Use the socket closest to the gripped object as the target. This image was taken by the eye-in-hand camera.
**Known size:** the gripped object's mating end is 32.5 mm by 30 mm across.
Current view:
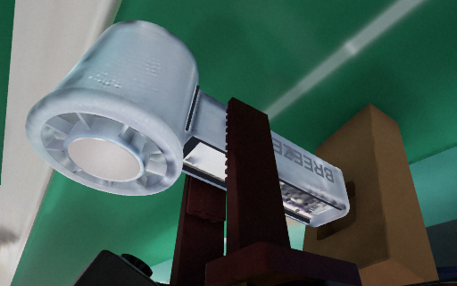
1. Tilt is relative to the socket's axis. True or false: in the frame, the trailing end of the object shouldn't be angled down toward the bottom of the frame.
True
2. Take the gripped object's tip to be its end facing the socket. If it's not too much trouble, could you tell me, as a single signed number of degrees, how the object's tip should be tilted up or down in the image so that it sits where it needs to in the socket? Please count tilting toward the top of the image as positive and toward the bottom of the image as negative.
-5°
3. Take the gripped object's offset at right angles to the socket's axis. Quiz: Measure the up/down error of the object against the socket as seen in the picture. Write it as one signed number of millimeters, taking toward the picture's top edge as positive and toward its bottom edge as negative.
+3.1 mm
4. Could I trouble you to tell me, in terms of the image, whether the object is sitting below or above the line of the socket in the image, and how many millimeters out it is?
Above, 3.1 mm
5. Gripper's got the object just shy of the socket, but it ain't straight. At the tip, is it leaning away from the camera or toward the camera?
Away
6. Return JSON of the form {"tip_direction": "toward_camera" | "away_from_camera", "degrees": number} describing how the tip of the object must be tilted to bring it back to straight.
{"tip_direction": "toward_camera", "degrees": 18}
